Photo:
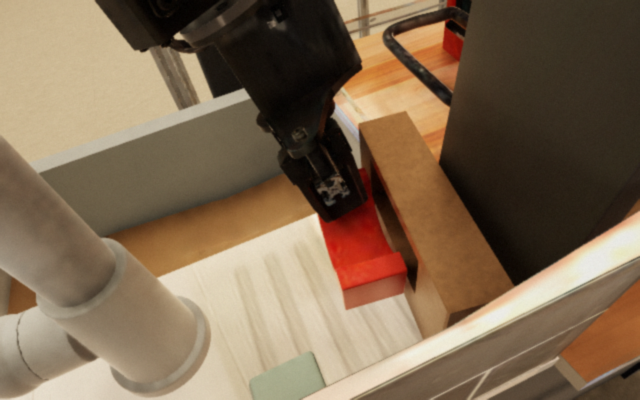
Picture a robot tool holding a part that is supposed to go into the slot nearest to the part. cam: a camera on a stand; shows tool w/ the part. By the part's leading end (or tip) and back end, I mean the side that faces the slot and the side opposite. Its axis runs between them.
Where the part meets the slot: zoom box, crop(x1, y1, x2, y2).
crop(240, 80, 510, 350)
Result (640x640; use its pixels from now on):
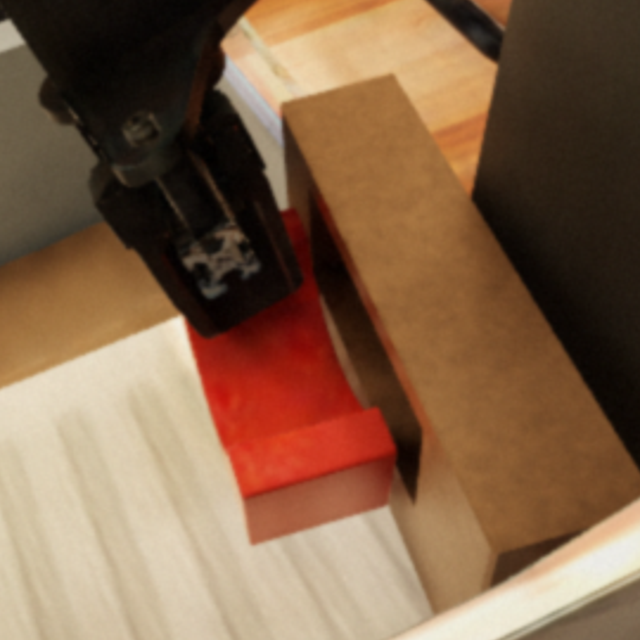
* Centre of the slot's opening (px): (359, 339)
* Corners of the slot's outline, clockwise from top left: (307, 184), (423, 430), (415, 509), (312, 273)
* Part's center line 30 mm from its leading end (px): (205, 390)
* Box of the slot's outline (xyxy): [307, 184, 423, 509]
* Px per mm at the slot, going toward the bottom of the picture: 5.1
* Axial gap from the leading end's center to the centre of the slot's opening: 1.4 mm
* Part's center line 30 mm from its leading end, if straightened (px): (205, 389)
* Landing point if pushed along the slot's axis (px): (347, 350)
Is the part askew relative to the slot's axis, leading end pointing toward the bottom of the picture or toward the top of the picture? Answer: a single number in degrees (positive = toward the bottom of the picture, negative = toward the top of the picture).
0
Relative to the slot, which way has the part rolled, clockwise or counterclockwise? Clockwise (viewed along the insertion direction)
Clockwise
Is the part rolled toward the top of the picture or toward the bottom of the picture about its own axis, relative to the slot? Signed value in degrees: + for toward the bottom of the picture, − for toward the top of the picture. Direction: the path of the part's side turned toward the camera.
+6
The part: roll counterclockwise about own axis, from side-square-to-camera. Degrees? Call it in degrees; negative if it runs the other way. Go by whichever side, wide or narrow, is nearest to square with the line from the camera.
+28
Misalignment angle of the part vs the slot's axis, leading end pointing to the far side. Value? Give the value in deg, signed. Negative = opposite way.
0
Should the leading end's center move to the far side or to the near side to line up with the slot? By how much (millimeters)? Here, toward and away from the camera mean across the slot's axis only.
Hard to tell from this view: probably between 23.0 mm to the near side and 13.0 mm to the near side. A closer look or another angle would help.
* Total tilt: 0 deg
